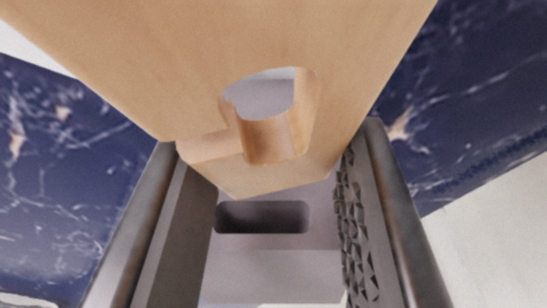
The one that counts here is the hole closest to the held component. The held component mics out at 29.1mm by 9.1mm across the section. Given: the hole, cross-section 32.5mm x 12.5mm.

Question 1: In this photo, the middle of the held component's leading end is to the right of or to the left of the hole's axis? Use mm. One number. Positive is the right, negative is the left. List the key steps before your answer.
Leading end at (277, 174), hole at (262, 216)
Gap along the axis ≈ 22.0 mm
Pushed straight in, it lands at (278, 216)
Its miss has a component of 16.6 px to the right
Scale that way ≈ 3.01 px/mm
Offset = 16.6 / 3.01 = 5.5 mm
So: 5.5
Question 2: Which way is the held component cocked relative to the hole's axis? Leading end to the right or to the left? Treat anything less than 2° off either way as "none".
right
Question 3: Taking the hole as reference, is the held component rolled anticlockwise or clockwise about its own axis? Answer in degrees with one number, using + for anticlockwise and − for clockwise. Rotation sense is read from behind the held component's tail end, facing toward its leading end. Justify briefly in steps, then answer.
Across its leading end, its midline runs from (226, 186) to (328, 162)
Matched to the hole, that would run from (225, 175) to (330, 173)
So it's rolled about 13° anticlockwise
So: 13
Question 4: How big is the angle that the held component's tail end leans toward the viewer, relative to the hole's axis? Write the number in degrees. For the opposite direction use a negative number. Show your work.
If it were straight, the held component would be seen about 39° from end-on
It's seen about 12° from end-on
Its tail end leans 39 - 12 = 27° toward the viewer, so its leading end points away from the viewer
So: 27
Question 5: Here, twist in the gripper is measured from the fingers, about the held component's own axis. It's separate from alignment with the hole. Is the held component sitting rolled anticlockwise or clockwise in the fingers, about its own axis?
anticlockwise
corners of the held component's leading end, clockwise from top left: (223, 170), (324, 147), (333, 178), (229, 202)
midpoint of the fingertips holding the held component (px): (274, 159)
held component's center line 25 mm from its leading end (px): (273, 147)
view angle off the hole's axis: 31°
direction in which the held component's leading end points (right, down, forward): [0.05, 0.28, 0.96]
